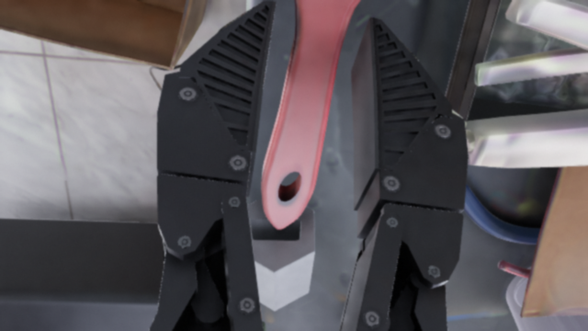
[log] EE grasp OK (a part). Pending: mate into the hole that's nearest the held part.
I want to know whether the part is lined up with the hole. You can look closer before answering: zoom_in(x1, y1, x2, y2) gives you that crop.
zoom_in(160, 60, 370, 270)
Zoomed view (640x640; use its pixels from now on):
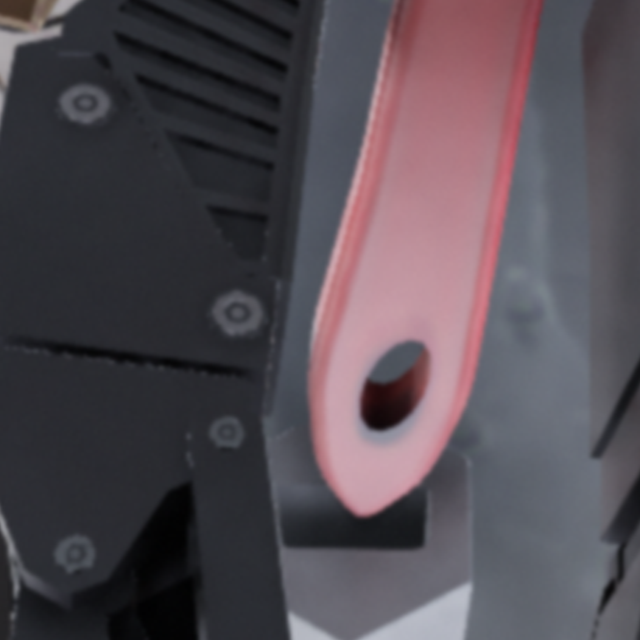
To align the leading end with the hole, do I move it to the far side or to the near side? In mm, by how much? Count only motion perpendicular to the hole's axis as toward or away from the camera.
near side, 0.2 mm
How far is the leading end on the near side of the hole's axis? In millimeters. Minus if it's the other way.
-0.2
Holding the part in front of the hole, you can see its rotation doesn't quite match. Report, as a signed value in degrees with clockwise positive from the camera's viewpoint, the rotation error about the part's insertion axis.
+2.3 degrees
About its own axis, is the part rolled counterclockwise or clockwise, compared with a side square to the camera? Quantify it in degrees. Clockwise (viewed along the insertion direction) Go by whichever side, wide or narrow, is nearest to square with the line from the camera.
counterclockwise, 6.4°
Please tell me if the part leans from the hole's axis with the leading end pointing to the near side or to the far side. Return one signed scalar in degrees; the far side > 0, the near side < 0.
-15.5
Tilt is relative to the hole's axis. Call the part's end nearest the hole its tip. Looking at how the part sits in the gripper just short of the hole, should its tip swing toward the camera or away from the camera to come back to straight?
Its tip should swing 15.5° away from the camera.
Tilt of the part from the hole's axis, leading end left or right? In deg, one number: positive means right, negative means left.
-8.3
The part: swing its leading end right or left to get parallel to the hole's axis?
right
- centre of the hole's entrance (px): [351, 516]
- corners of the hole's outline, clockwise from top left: [276, 483], [429, 487], [429, 550], [271, 547]
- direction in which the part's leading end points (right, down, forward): [-0.17, 0.75, 0.64]
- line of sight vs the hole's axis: 26.4°
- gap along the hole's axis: 5.8 mm
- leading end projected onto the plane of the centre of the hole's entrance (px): [361, 515]
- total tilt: 17.6°
